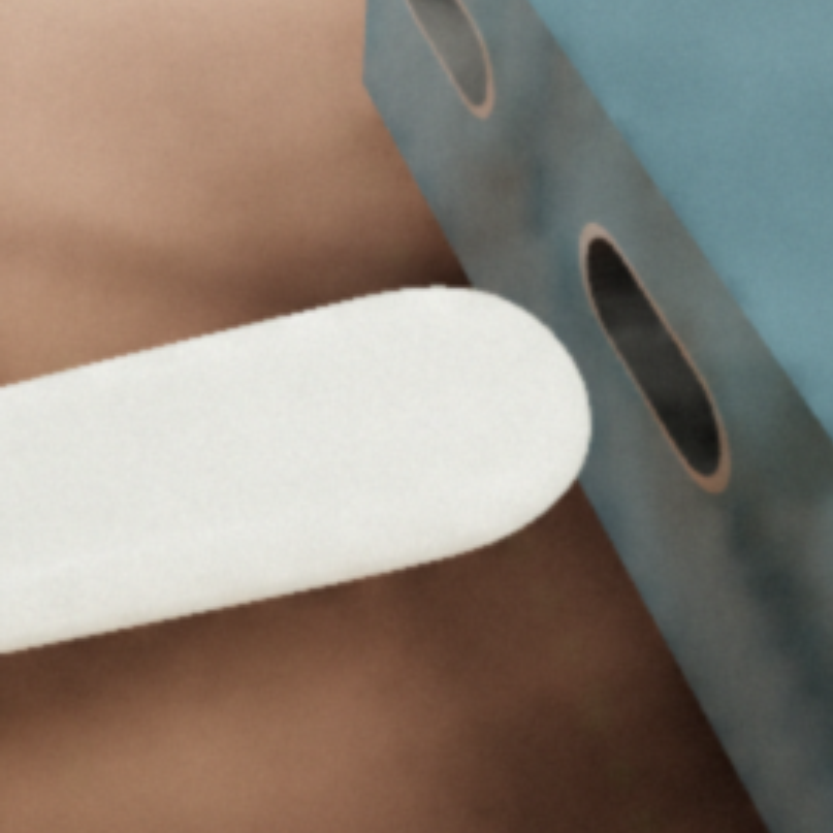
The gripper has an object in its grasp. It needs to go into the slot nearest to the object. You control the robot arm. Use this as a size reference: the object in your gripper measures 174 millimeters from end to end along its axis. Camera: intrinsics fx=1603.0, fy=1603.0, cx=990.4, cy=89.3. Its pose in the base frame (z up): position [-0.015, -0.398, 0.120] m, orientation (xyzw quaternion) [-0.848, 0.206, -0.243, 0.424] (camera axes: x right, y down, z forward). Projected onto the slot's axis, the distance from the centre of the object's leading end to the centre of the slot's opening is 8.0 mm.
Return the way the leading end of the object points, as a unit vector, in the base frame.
[1.00, -0.06, 0.03]
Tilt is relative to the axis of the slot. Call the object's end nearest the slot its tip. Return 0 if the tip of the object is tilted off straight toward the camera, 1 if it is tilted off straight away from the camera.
0
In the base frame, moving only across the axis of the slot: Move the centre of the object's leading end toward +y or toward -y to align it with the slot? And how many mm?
4 mm +y
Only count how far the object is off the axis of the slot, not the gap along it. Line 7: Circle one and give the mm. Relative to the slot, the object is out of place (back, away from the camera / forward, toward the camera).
Forward, toward the camera, 5 mm
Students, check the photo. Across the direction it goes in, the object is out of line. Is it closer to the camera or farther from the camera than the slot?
Closer
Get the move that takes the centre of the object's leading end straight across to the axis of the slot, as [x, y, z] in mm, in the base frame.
[0.0, 3.7, -3.2]
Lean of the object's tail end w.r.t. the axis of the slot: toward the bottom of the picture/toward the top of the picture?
up
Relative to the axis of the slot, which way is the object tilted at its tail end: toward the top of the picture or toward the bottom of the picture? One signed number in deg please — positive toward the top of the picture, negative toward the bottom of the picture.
2
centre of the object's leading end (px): [579, 378]
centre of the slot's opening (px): [649, 352]
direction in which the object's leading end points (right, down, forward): [0.84, -0.13, 0.53]
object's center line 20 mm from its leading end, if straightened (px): [307, 449]
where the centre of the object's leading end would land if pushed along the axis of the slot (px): [673, 353]
